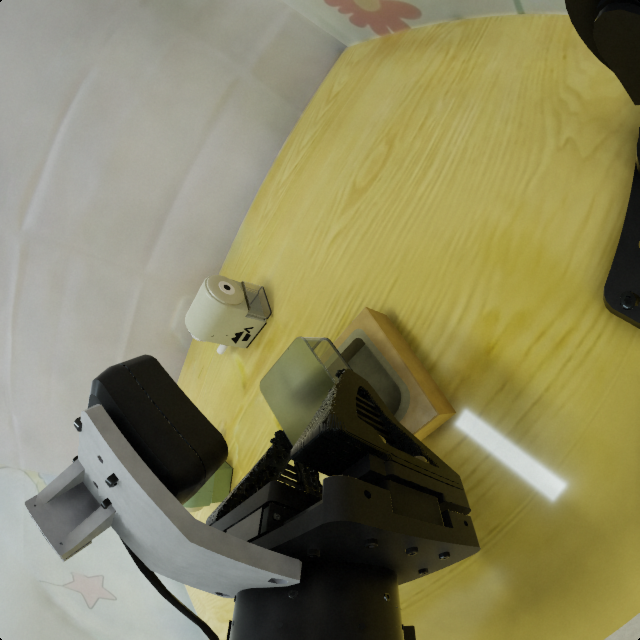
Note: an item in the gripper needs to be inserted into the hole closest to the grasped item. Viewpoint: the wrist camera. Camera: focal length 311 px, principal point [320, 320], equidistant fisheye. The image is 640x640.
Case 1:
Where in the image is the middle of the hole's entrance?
[355, 391]
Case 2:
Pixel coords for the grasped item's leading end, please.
[328, 396]
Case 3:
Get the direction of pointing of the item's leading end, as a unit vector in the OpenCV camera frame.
[0.61, 0.06, 0.79]
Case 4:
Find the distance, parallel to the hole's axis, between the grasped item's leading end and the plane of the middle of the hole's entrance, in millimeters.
25 mm
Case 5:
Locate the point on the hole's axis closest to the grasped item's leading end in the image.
[328, 389]
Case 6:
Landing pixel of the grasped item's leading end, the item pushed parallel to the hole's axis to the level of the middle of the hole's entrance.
[355, 398]
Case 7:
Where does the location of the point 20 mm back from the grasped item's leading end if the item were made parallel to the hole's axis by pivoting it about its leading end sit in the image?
[303, 395]
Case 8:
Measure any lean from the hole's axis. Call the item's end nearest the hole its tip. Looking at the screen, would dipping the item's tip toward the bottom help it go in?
Yes
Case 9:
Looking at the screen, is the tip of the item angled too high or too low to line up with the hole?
Too high
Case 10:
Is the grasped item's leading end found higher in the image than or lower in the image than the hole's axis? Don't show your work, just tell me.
lower
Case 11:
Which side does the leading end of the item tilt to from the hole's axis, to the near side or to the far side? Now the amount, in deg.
far side, 9.0 degrees
